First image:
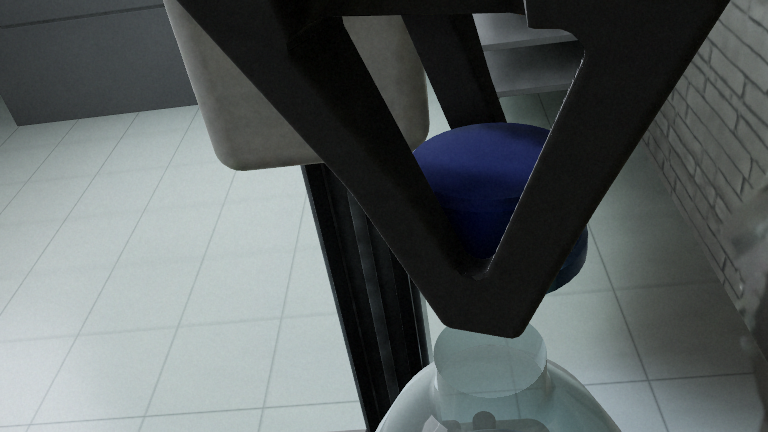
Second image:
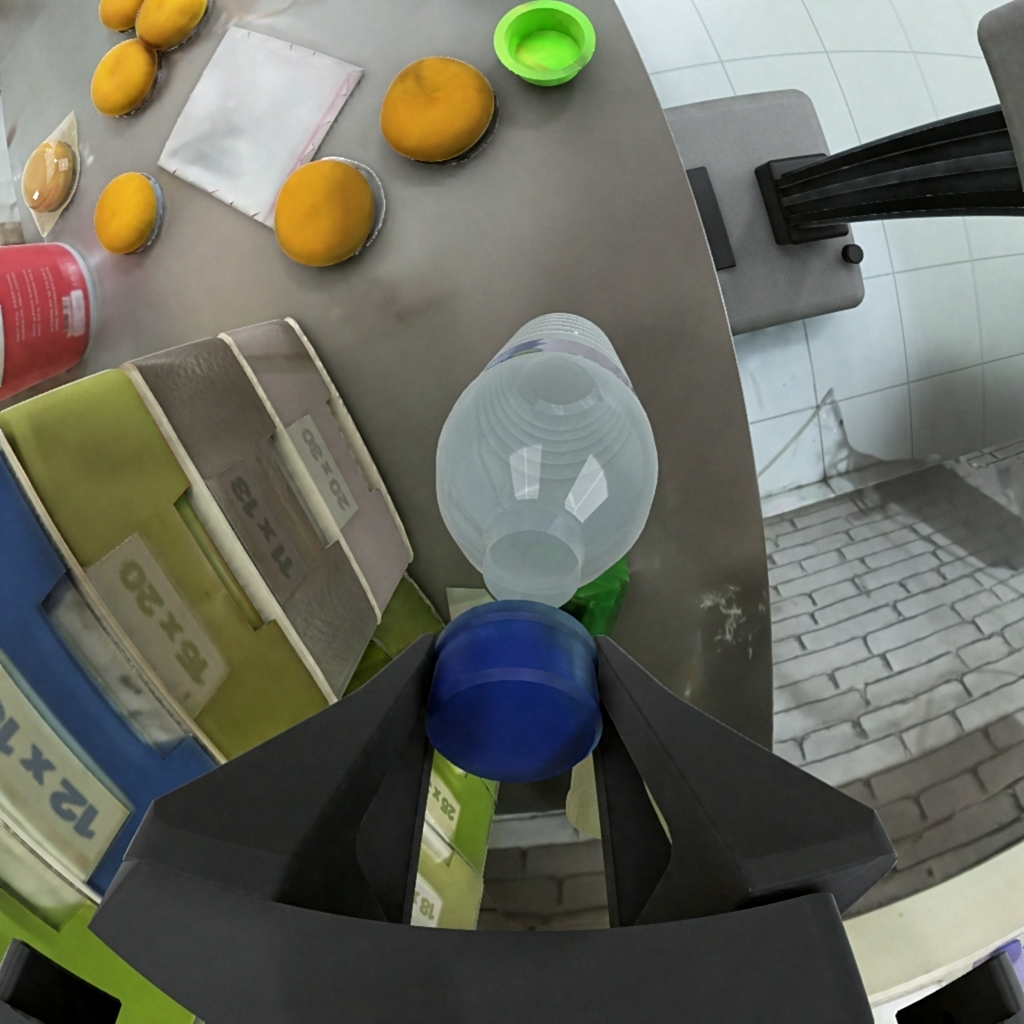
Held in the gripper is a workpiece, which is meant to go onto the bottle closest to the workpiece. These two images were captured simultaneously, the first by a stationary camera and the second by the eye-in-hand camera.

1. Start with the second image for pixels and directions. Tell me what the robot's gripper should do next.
Swing the workpiece's rear end 5° to the left, pivoting on its leading end. Move the workpiece 2.6 mm nearer to the camera. Then guide it straight on.

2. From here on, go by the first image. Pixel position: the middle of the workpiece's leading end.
(494, 246)

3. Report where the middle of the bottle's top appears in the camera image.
(489, 351)

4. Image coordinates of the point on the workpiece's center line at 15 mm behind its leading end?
(492, 180)

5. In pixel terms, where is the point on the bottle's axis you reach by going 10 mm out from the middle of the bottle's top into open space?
(487, 321)

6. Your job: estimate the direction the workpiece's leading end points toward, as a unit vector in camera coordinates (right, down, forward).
[0.12, 0.84, 0.52]

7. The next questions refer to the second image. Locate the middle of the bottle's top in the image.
(531, 573)

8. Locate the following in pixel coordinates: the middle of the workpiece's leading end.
(515, 666)

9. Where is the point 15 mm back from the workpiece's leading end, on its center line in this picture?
(513, 717)

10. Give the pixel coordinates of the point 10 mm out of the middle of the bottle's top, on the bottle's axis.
(528, 595)

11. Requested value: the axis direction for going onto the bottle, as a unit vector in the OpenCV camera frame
[0.11, -0.44, 0.89]

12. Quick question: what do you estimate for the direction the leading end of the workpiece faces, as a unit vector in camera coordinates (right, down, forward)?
[0.03, -0.43, 0.90]

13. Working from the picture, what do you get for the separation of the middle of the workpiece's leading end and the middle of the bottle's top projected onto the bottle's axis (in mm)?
32.8 mm

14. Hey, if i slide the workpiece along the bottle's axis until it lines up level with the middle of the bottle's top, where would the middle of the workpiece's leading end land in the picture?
(528, 581)

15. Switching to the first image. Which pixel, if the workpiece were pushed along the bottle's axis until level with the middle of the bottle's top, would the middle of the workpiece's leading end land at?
(499, 355)
